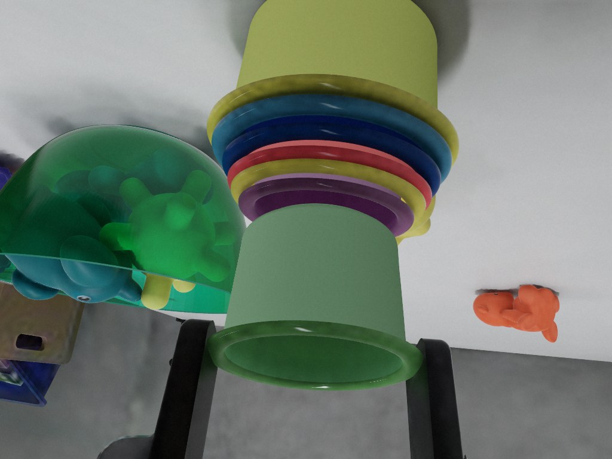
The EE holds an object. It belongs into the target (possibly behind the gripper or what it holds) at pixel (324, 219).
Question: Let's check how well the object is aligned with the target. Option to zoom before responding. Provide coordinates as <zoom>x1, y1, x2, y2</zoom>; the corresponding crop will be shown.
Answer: <zoom>160, 0, 520, 360</zoom>
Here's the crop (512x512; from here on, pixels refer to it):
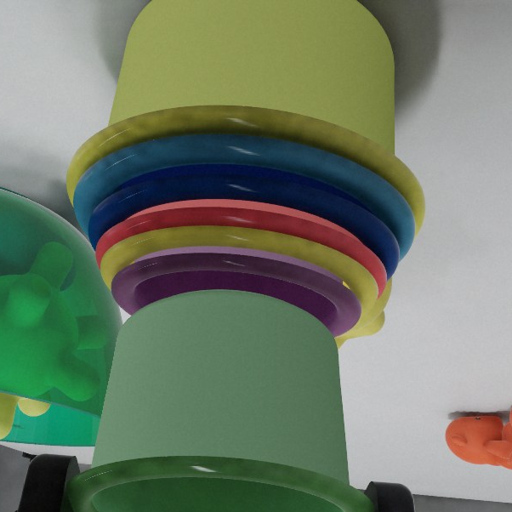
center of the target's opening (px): (234,312)
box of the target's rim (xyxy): [131, 272, 339, 343]
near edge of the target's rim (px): (238,273)
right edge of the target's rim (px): (338,324)
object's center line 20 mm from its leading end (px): (221,434)
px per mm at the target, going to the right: 4.2
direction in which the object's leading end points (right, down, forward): [0.06, -0.86, 0.51]
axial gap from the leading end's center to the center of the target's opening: 13.5 mm
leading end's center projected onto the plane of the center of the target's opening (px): (233,281)
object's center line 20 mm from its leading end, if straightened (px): (216,440)
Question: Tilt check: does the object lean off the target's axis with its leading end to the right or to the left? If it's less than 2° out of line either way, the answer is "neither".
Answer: left
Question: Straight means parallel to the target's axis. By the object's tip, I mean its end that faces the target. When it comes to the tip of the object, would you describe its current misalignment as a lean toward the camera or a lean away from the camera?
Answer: Away
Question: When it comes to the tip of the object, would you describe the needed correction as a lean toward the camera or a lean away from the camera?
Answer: Toward
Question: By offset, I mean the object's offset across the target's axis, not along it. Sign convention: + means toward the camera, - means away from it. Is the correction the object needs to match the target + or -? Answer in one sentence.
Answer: The correction is -.
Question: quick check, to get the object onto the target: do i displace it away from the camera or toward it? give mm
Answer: away from the camera, 20.0 mm
